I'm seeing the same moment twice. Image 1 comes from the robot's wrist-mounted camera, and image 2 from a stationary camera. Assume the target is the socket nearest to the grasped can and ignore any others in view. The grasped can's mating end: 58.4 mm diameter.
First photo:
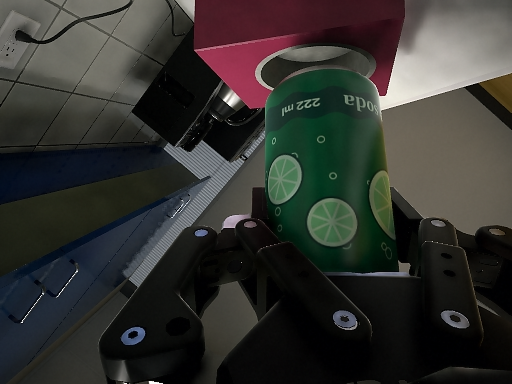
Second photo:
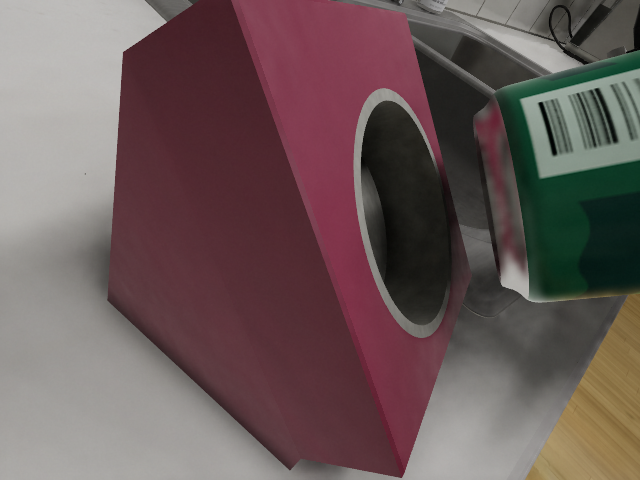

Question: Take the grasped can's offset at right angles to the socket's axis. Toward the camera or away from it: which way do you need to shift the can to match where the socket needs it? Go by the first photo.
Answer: Away
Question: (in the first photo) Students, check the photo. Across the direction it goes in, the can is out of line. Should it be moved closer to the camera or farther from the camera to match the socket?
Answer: Farther
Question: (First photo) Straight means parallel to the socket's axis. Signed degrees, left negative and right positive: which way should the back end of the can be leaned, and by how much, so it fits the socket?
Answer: -2°
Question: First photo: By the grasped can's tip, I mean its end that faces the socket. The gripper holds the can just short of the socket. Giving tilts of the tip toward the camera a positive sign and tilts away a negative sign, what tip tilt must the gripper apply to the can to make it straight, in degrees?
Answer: +12°
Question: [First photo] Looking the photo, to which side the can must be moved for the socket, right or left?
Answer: Left
